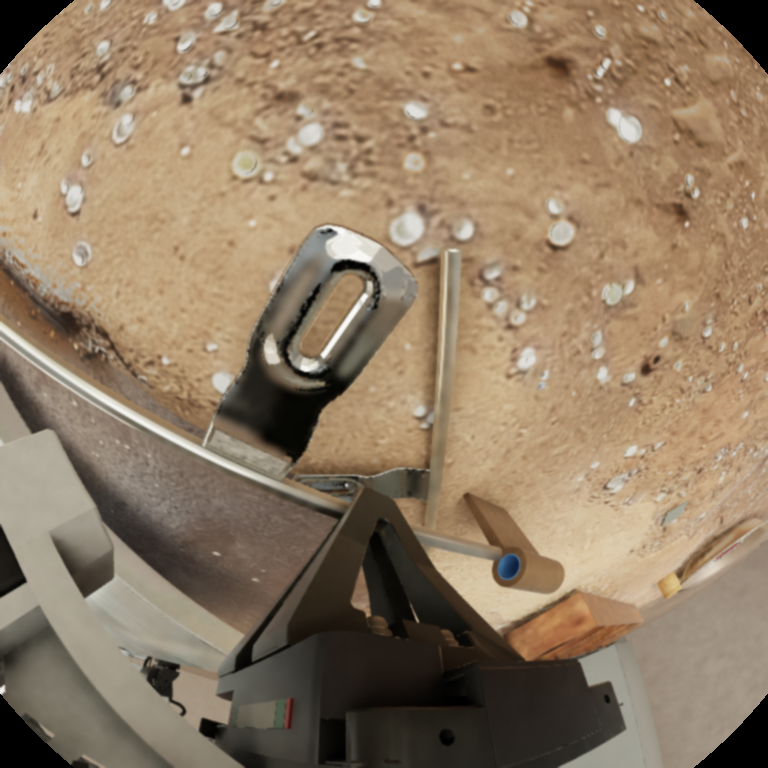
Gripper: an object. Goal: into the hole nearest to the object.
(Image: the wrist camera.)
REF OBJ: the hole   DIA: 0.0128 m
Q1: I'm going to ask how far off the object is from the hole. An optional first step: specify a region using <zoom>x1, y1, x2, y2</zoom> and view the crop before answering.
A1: <zoom>450, 520, 550, 620</zoom>
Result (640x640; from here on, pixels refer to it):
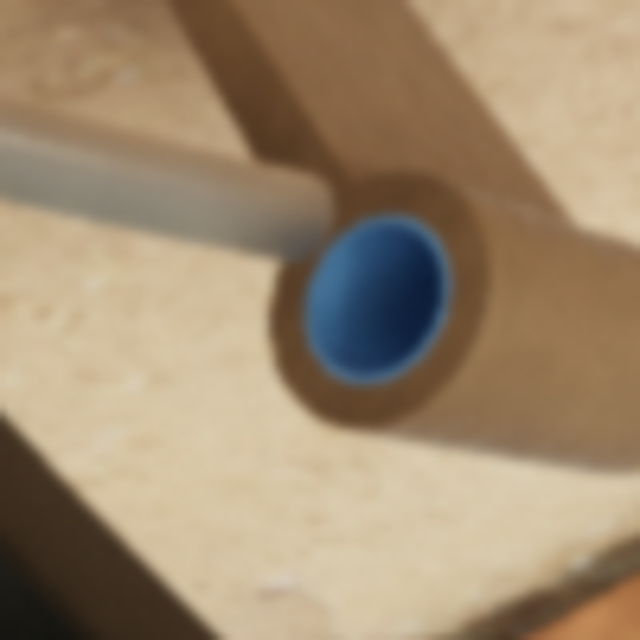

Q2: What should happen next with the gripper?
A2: Tilt the object's tail end 3° up in the image, pivoting on its leading end. Move the object 4.5 mm down in the image and 4.9 mm towards the camera. Then slide it straight in.
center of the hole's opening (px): (376, 299)
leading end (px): (305, 219)
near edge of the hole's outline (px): (437, 317)
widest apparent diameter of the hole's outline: 158 px
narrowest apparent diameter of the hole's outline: 125 px
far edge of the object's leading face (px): (271, 210)
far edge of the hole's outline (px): (317, 281)
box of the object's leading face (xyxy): [269, 175, 341, 264]
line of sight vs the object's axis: 39°
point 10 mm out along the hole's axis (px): (304, 279)
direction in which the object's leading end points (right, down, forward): [0.81, 0.45, 0.37]
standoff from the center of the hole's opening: 6.3 mm
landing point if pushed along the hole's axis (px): (349, 233)
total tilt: 3°
